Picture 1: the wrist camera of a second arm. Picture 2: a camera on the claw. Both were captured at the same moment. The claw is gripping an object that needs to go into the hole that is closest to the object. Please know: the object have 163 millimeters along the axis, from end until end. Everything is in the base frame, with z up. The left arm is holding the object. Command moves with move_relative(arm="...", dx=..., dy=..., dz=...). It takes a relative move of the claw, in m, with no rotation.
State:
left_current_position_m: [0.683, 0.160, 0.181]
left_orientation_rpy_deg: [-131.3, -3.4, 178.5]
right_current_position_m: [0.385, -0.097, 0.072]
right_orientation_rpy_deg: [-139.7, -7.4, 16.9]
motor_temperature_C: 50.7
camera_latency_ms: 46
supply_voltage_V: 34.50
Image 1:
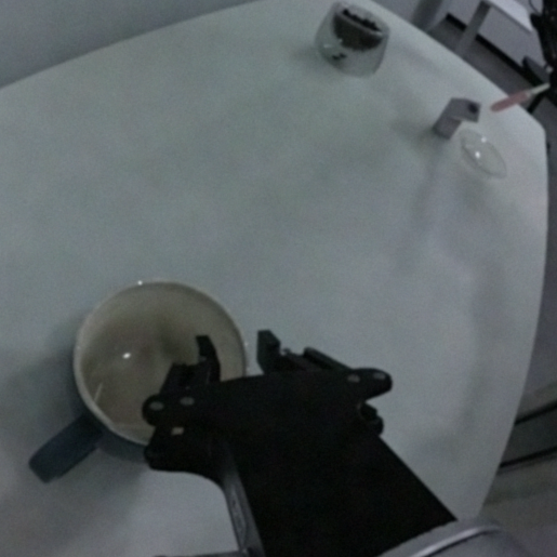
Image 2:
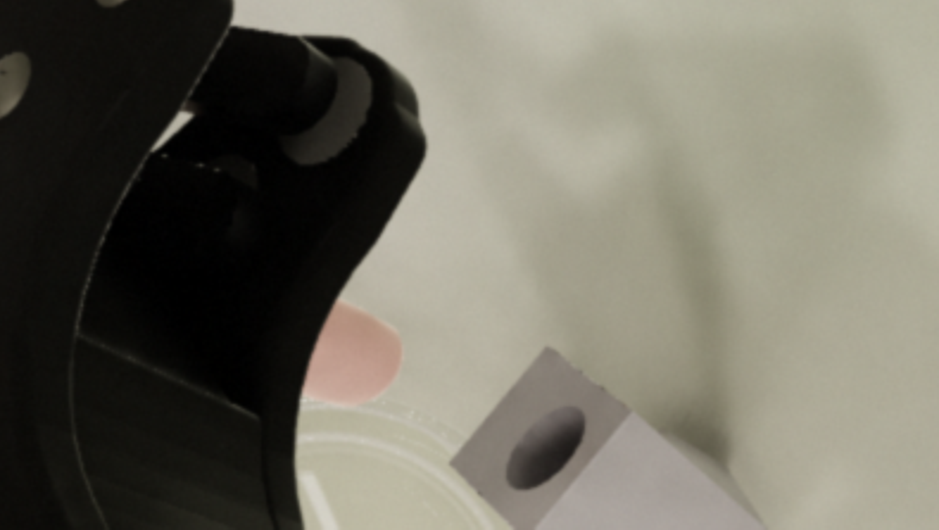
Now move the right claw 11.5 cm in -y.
move_relative(arm="right", dx=0.000, dy=-0.115, dz=0.000)
